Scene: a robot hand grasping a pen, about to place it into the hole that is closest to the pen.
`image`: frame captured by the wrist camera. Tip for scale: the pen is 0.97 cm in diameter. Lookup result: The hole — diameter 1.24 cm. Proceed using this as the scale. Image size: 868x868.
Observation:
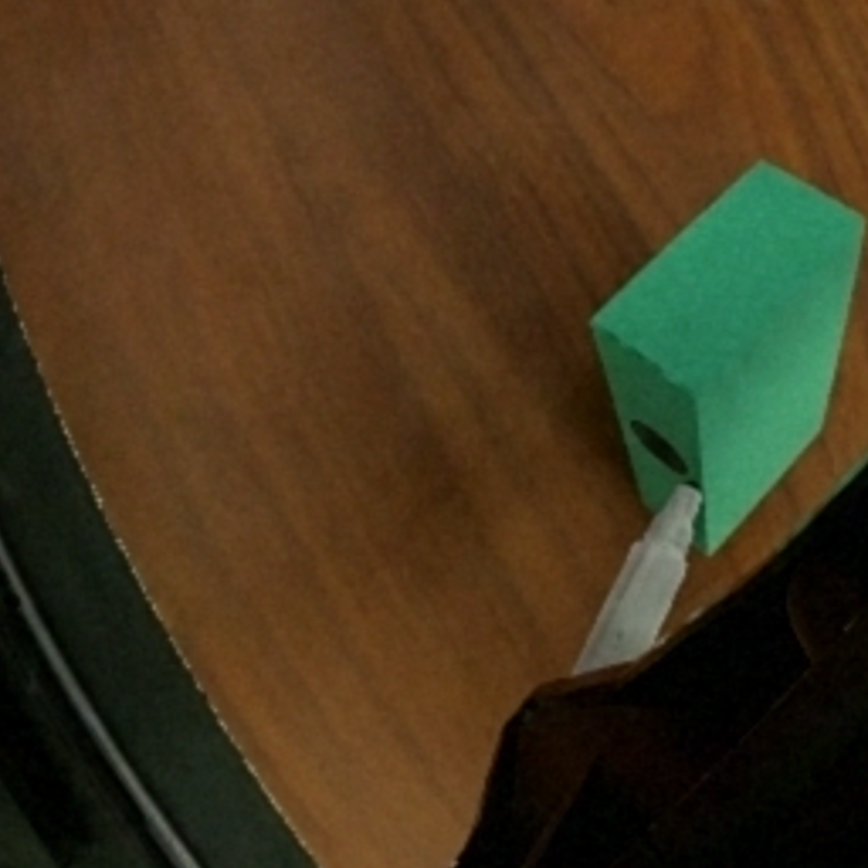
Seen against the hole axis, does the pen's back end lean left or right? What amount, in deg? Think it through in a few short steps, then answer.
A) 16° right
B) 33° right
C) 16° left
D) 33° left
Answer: Leading end at x=694, y=481
30 mm back along its center line: x=623, y=634
If it were straight, that would be at x=577, y=608
The difference has a component of 49.1 px right
At about 6.01 px/mm, that's 49.1 / 6.01 = 8.2 mm
Its back end leans asin(8.2 / 30) = 16° that way, so its leading end points left
So: A
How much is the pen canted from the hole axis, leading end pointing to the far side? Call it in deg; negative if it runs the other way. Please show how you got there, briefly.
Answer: If it were straight, the pen would be seen about 75° from end-on
It's seen about 64° from end-on
Its back end leans 75 - 64 = 11° to the near side, so its leading end points to the far side
So: 11
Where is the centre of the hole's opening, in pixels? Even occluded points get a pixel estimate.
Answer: x=658, y=447
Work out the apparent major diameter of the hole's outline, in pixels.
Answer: 67 px
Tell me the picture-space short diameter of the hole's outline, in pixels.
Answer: 17 px
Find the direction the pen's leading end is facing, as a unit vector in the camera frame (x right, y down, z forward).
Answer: [0.43, -0.85, 0.29]
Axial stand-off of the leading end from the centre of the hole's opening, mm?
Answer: 2.4 mm
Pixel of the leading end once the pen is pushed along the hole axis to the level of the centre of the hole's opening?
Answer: x=703, y=471
